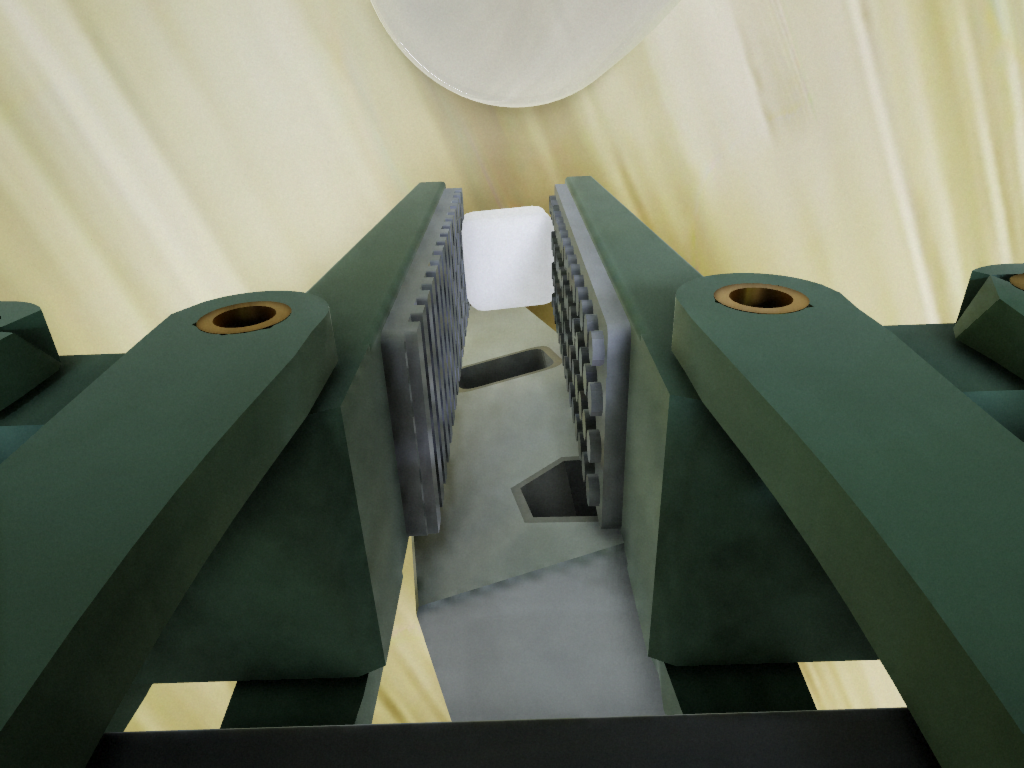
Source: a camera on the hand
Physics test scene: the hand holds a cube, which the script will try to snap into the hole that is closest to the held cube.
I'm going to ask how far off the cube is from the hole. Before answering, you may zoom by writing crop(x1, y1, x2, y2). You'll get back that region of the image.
crop(310, 150, 580, 420)
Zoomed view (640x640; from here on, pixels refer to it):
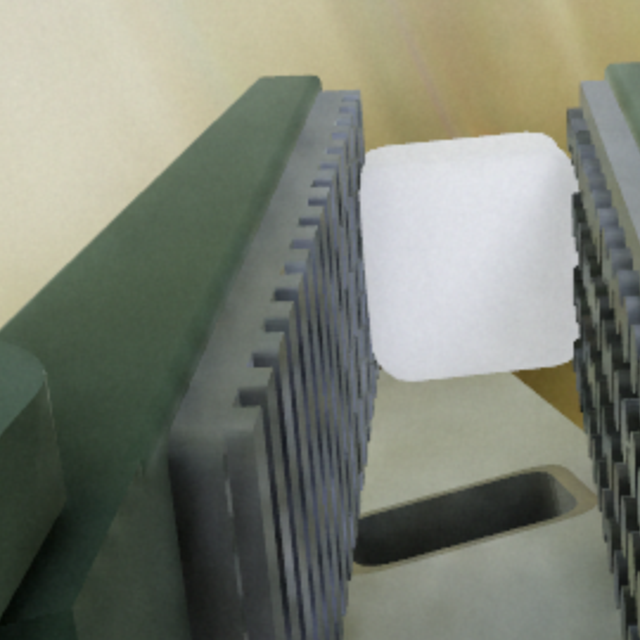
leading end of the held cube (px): [478, 358]
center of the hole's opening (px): [456, 516]
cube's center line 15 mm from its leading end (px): [461, 163]
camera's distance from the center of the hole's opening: 12.7 cm
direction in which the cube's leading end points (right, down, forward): [0.08, 0.91, 0.41]
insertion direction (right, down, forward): [0.22, 0.93, 0.31]
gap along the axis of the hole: 12.6 mm
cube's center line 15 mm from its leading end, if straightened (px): [433, 165]
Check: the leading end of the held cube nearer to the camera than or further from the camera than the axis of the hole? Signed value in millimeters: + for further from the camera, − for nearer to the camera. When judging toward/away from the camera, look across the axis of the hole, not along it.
-2.0
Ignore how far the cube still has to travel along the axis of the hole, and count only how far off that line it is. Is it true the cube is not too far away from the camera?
Yes
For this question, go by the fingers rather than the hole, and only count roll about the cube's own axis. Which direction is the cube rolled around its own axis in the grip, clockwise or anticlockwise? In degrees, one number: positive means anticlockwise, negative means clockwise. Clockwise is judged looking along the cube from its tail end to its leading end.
6
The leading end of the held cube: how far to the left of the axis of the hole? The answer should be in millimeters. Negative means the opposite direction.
-4.6
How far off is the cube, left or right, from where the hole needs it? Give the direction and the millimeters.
4.6 mm right
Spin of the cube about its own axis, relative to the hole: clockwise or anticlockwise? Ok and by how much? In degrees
clockwise, 5°
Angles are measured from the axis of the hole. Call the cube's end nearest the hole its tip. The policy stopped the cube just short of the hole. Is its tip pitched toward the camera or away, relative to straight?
Its tip is pitched away from the camera.
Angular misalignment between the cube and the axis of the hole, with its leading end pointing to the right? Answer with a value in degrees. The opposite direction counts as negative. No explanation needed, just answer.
-8
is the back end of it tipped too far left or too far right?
right
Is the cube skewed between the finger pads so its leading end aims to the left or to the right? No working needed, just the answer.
right
